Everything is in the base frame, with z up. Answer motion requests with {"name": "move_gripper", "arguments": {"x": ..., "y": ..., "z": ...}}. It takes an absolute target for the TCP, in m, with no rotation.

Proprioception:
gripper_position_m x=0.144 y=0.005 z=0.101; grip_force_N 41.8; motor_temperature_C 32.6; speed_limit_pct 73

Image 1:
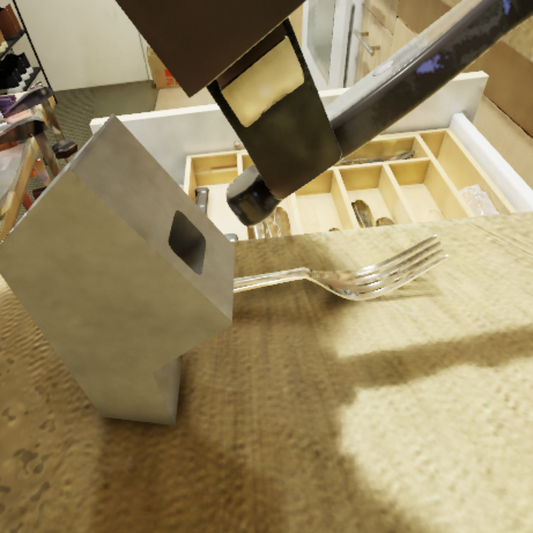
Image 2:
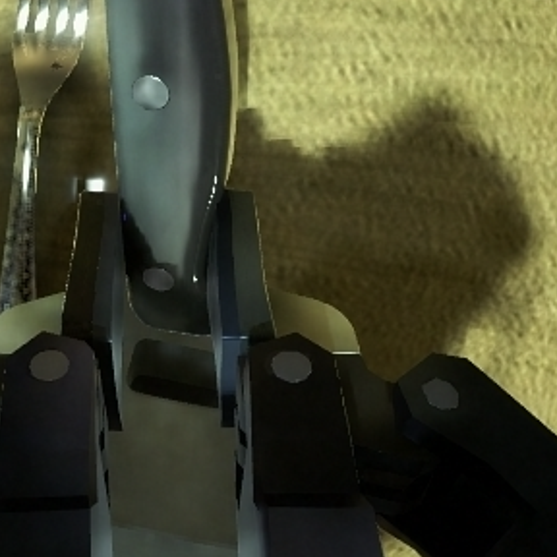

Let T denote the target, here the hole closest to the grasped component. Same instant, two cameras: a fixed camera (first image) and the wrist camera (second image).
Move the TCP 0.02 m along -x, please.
{"name": "move_gripper", "arguments": {"x": 0.124, "y": 0.005, "z": 0.101}}

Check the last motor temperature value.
32.6 C
